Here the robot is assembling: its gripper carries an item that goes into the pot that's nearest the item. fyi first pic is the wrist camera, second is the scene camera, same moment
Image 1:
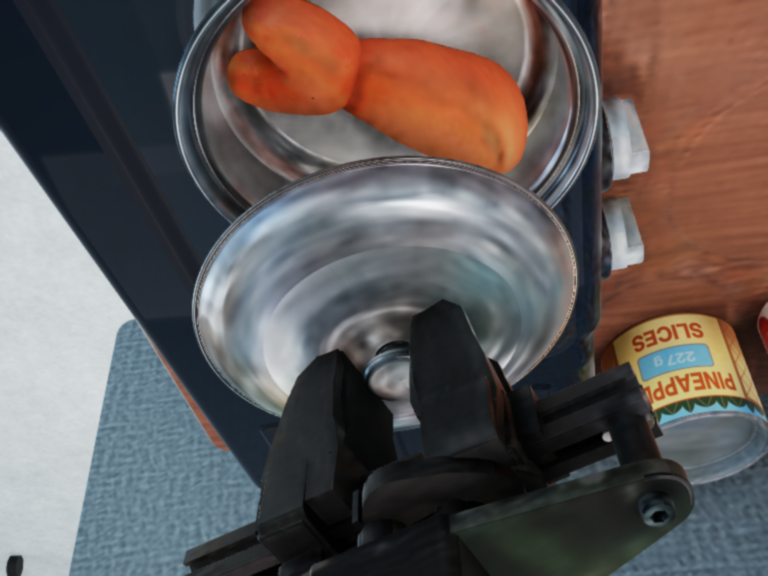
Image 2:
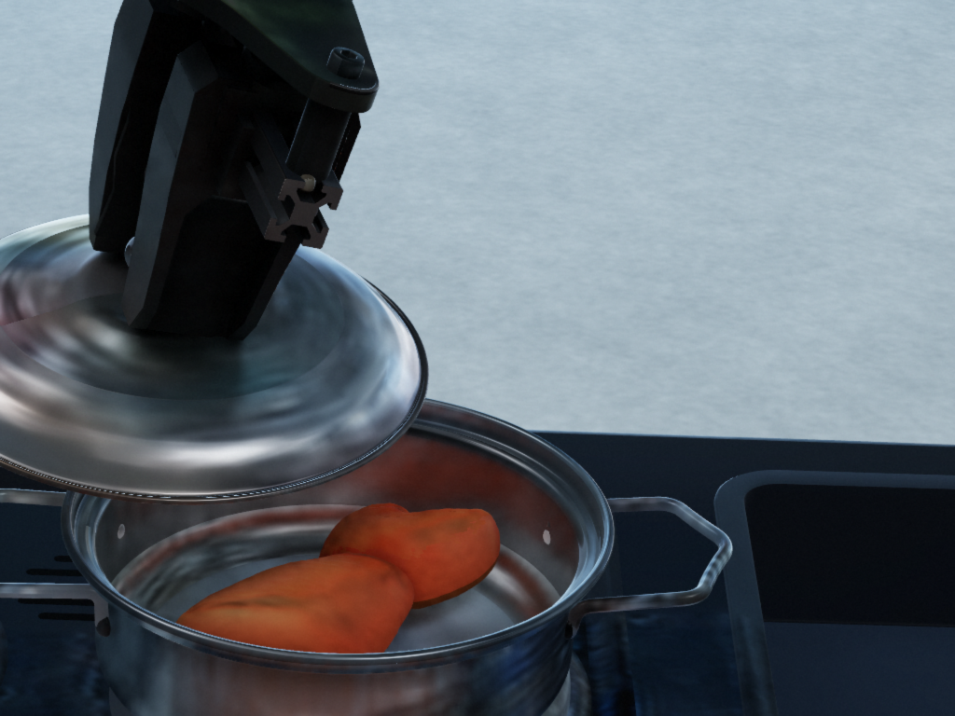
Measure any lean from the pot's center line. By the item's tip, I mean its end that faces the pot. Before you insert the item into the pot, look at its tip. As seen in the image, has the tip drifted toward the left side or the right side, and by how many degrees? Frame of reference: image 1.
The left side, 5 degrees
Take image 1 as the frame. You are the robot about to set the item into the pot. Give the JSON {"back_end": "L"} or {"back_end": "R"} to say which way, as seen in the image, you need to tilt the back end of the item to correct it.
{"back_end": "L"}
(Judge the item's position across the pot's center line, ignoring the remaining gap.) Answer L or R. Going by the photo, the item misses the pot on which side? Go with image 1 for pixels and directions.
L
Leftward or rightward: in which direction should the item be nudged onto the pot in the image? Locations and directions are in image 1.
Rightward
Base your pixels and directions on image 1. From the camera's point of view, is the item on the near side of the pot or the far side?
The far side.
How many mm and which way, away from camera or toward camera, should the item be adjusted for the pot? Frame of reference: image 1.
32.8 mm toward the camera.
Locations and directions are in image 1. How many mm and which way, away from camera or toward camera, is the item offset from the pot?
32.8 mm away from the camera.
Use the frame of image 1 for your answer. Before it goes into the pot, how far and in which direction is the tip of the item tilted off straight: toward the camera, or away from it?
5° away from the camera
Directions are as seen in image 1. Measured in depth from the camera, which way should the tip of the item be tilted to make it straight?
Toward the camera
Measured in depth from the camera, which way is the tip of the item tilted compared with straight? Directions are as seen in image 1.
Away from the camera
